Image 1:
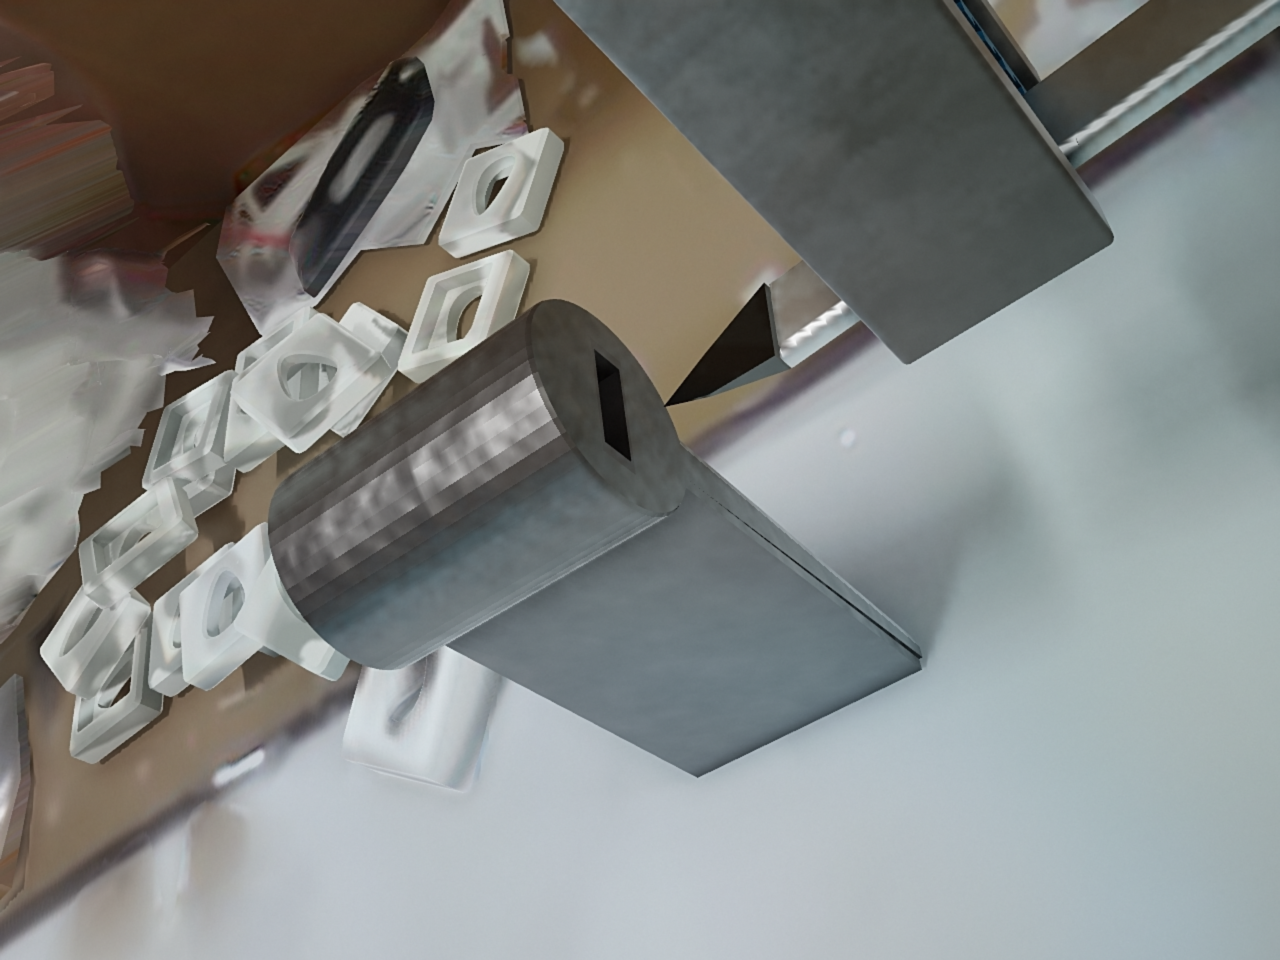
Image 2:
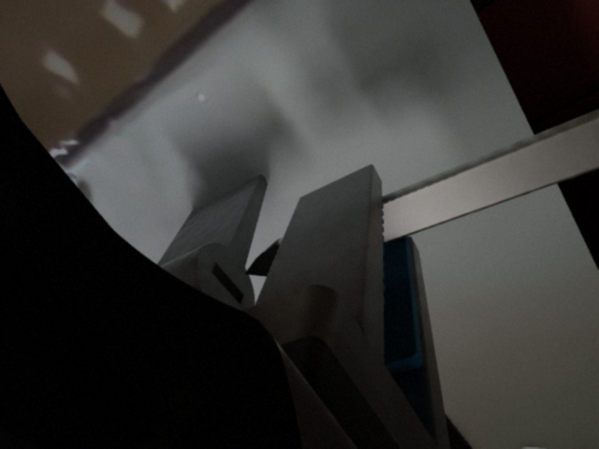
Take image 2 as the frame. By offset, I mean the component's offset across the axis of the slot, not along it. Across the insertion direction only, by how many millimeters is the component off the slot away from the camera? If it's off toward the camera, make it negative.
+3.6 mm
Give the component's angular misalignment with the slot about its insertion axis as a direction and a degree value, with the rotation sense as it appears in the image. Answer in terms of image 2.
clockwise 6.1 deg
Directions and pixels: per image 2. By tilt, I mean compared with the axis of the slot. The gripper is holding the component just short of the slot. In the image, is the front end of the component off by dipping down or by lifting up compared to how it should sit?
up
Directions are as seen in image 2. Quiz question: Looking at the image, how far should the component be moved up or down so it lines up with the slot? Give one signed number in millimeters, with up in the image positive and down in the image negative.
-0.7 mm
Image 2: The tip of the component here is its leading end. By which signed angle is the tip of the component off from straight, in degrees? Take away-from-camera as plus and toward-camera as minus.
+4.4°
